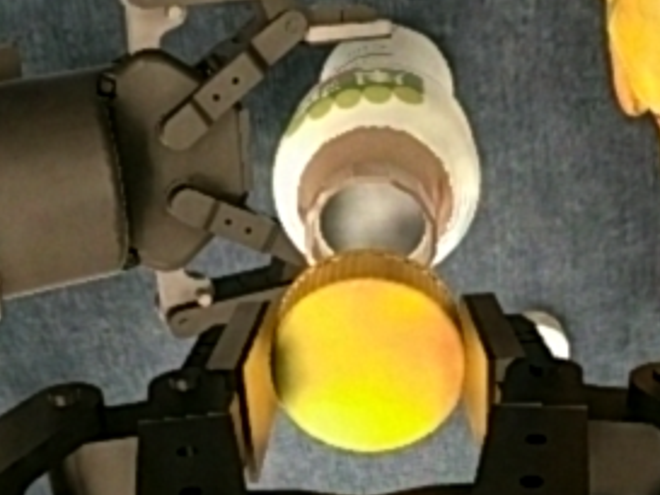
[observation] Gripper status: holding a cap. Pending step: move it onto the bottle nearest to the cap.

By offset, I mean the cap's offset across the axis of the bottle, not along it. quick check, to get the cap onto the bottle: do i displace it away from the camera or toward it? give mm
toward the camera, 8.7 mm
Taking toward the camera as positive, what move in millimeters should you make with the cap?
8.7 mm
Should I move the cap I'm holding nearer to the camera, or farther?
I should move it nearer.
